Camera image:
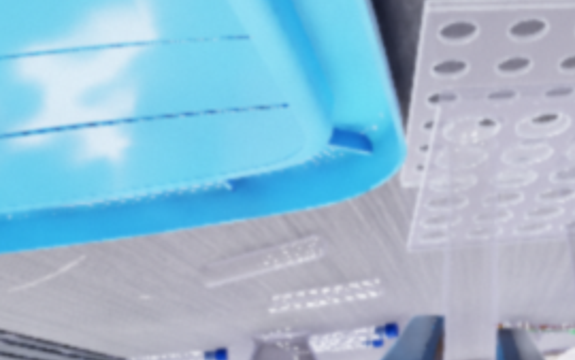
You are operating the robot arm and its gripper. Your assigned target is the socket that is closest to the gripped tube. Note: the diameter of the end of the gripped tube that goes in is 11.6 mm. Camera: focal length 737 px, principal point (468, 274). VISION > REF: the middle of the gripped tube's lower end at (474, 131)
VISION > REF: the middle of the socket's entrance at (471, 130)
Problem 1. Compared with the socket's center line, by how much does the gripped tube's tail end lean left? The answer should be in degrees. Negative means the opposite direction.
7

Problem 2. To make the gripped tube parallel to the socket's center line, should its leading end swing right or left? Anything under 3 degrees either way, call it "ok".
Left

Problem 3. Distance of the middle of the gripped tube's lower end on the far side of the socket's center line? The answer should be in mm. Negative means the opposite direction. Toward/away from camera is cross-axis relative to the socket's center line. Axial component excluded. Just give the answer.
-6.0

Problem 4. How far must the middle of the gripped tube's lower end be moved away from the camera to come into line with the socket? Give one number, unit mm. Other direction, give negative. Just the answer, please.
6.0

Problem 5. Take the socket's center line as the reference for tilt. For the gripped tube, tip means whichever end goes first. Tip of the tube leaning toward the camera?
No

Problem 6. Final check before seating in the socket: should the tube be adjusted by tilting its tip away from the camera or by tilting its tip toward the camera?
It should be adjusted by tilting its tip 16° toward the camera.
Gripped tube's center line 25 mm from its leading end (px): (471, 219)
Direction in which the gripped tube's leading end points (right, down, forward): [0.02, -0.88, 0.47]
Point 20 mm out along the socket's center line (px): (481, 206)
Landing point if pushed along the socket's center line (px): (472, 120)
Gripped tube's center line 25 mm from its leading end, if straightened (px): (487, 230)
